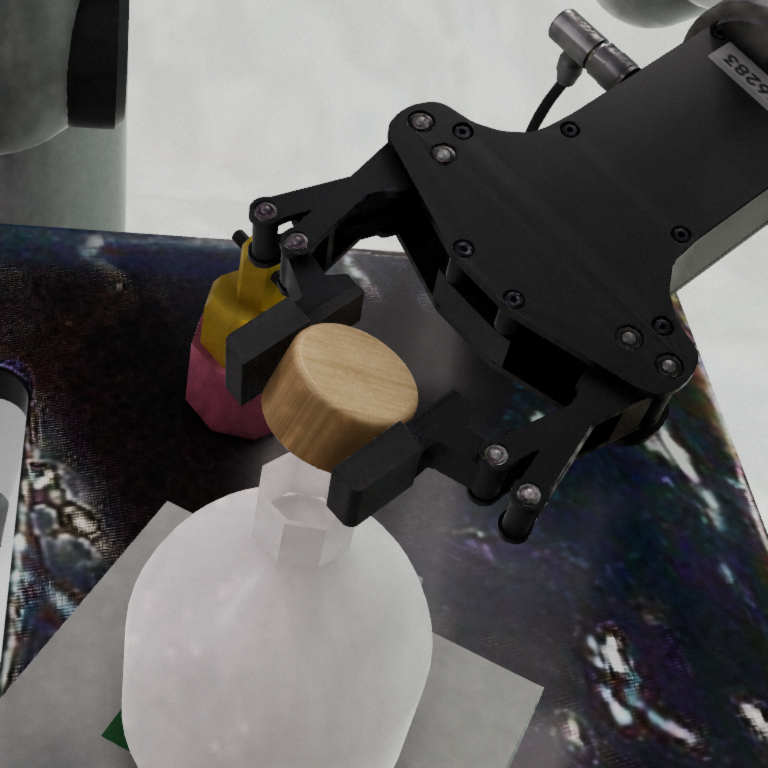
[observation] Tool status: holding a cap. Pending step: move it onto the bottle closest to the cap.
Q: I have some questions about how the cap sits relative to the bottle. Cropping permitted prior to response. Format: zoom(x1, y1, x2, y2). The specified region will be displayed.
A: zoom(200, 330, 430, 560)
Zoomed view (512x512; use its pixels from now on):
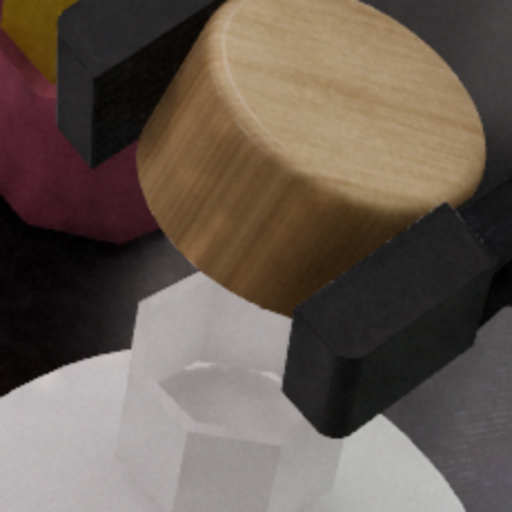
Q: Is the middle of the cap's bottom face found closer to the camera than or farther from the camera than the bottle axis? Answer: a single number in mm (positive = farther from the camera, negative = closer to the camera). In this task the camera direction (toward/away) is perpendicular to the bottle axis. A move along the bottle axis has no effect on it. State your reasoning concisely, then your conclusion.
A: Lower end at (275, 207), bottle at (244, 353)
Gap along the axis ≈ 21.2 mm
Pushed straight on, it lands at (246, 351)
Its miss has a component of 1.8 px farther from the camera
Scale that way ≈ 7.33 px/mm
Offset = 1.8 / 7.33 = 0.2 mm
=> 0.2
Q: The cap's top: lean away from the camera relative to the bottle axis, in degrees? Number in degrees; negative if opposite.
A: 5
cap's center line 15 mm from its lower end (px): (344, 102)
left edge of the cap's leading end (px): (136, 143)
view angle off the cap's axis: 52°
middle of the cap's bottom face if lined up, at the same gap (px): (274, 209)
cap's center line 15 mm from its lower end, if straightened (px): (298, 96)
